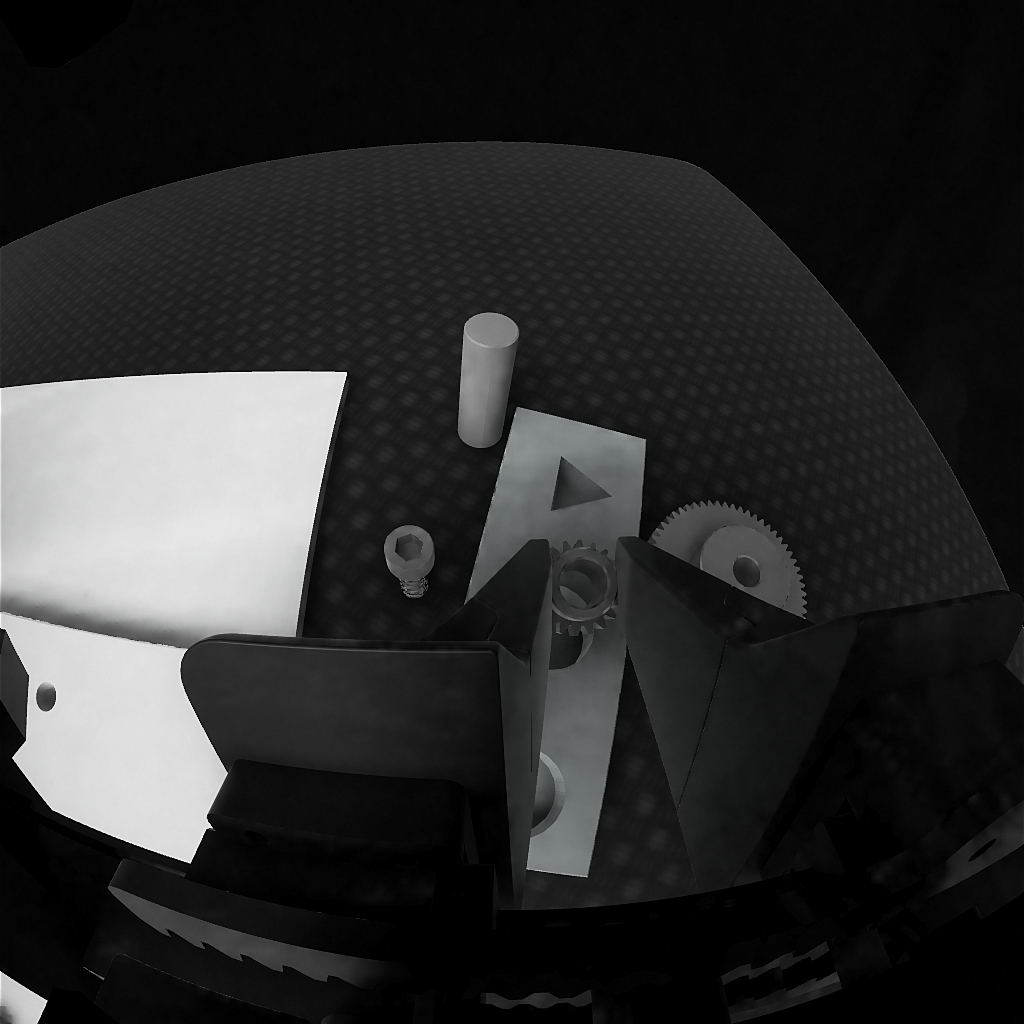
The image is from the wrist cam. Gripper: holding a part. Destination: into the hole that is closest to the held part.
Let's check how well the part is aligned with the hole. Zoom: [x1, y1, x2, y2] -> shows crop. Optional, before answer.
[450, 550, 680, 780]
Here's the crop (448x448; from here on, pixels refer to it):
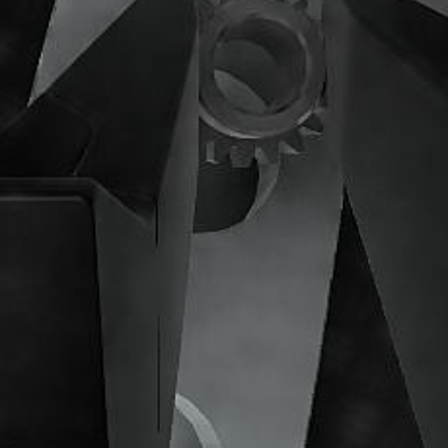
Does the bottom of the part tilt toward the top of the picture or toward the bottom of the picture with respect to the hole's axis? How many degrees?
Up, 16 deg
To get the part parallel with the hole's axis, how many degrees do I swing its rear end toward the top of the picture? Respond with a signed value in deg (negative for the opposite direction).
16
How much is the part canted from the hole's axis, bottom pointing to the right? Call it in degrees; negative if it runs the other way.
7
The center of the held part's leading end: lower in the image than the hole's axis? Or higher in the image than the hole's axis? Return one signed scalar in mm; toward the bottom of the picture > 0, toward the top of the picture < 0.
-6.2
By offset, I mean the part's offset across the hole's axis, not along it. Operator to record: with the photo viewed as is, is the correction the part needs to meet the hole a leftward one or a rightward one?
Leftward
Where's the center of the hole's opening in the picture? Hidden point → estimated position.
(195, 147)
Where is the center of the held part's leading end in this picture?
(239, 79)
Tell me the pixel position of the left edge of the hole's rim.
(107, 144)
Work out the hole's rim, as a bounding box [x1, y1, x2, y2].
[108, 66, 281, 233]
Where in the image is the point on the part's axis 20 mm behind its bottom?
(260, 65)
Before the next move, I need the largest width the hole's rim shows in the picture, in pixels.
175 px
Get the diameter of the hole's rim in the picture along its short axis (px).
164 px
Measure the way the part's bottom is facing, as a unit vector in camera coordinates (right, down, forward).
[0.01, 0.23, 0.97]
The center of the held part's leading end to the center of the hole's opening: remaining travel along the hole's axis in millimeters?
10.2 mm
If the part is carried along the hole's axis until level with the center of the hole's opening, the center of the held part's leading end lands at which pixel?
(223, 105)
